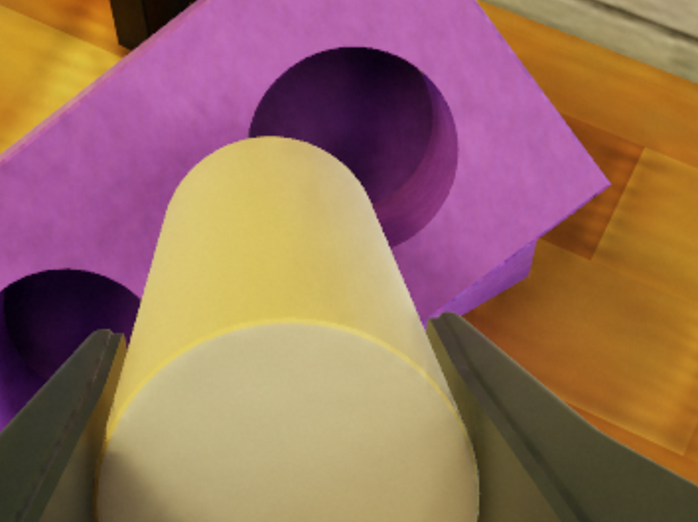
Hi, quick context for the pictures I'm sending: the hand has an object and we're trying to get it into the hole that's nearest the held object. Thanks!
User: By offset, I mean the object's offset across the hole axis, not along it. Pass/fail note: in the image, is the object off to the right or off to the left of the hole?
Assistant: Off to the left

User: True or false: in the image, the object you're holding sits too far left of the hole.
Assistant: True

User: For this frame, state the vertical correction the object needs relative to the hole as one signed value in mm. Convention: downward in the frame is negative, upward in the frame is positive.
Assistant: +10 mm

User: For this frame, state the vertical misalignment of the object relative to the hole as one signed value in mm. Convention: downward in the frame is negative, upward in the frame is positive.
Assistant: -10 mm
